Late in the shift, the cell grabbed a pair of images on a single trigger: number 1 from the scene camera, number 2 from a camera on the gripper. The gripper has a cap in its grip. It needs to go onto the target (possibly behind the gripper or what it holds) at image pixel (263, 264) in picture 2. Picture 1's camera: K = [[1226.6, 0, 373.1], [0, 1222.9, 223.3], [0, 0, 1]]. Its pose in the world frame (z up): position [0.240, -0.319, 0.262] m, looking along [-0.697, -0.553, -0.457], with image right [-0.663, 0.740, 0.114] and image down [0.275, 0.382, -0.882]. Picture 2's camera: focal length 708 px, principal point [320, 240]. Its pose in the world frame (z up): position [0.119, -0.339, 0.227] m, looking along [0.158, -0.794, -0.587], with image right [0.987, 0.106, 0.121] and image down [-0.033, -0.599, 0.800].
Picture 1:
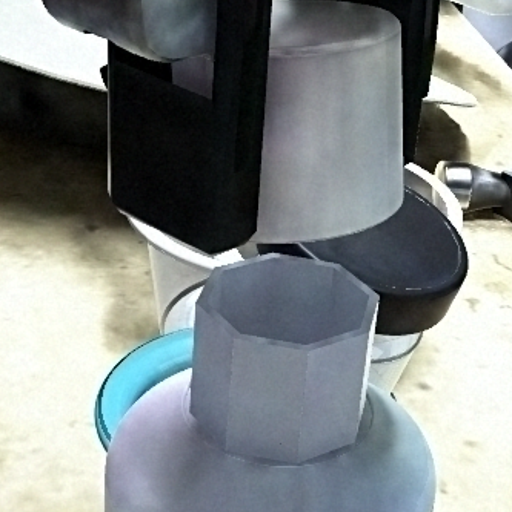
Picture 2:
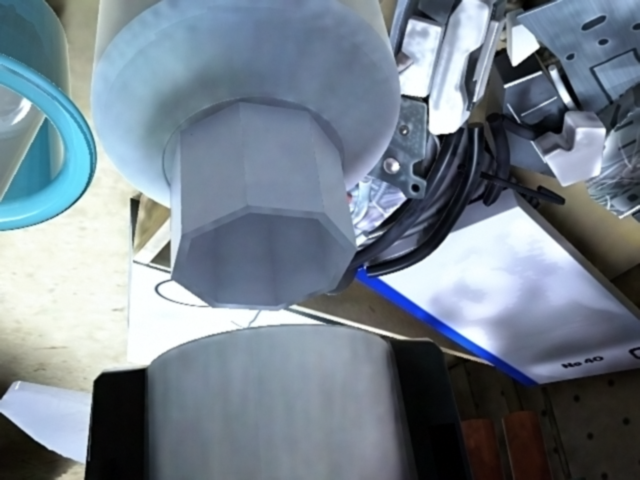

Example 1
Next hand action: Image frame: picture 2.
Swing the cap's rear end 9.8° toward the camera, pivoting on its leading end. Move the cap 2.2 mm toward the camera. Then push it straight on.
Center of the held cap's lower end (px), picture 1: [288, 201]
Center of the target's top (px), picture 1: [289, 298]
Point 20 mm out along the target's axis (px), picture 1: [301, 174]
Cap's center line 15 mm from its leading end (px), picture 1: [283, 98]
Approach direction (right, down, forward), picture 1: [-0.11, 0.88, 0.46]
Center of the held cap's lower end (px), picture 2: [269, 365]
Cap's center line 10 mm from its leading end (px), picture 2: [276, 441]
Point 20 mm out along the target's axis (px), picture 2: [275, 393]
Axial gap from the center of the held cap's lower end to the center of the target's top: 14.9 mm
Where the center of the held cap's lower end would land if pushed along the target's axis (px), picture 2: [261, 272]
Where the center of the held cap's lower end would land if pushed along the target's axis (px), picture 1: [280, 291]
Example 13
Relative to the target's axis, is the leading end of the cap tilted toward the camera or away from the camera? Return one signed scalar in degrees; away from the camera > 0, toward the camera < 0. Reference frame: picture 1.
-6.1
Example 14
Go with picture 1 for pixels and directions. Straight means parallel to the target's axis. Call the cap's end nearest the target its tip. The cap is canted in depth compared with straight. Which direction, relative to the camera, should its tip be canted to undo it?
Away from the camera
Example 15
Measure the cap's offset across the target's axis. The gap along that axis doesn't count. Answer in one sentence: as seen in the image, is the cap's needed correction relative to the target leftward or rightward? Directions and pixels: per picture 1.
Its needed correction is rightward.
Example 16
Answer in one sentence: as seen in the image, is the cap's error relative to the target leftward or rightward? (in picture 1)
Its error is leftward.
